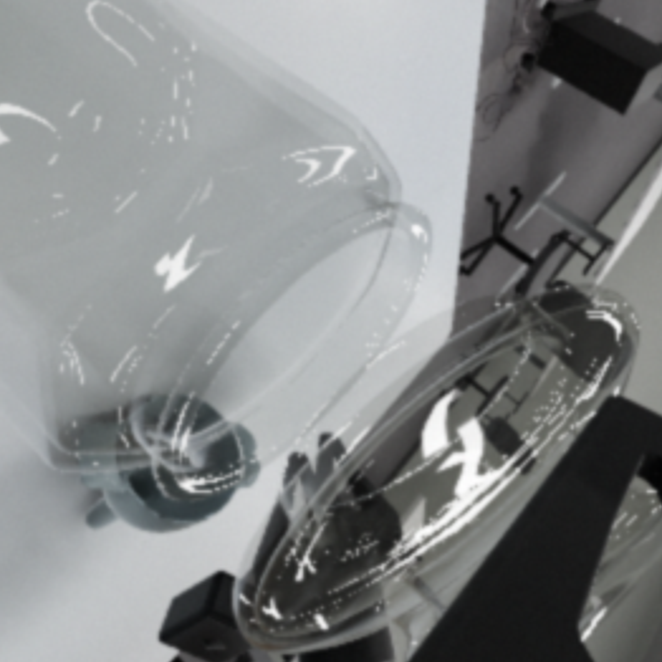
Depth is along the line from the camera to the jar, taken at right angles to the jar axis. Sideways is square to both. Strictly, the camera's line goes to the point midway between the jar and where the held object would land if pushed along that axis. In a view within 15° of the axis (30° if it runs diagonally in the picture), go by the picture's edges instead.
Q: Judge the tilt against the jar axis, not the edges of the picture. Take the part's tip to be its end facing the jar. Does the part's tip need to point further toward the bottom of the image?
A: Yes

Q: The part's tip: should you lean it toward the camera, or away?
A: toward

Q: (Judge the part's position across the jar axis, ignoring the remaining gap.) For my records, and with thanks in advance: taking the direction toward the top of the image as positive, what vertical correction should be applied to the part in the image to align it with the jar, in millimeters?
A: -5.4 mm

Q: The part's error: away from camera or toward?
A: Toward the camera.

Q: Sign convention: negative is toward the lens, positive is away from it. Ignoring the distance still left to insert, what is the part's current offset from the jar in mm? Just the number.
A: -24.4

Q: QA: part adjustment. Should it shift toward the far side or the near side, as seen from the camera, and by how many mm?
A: Far side, 24.4 mm
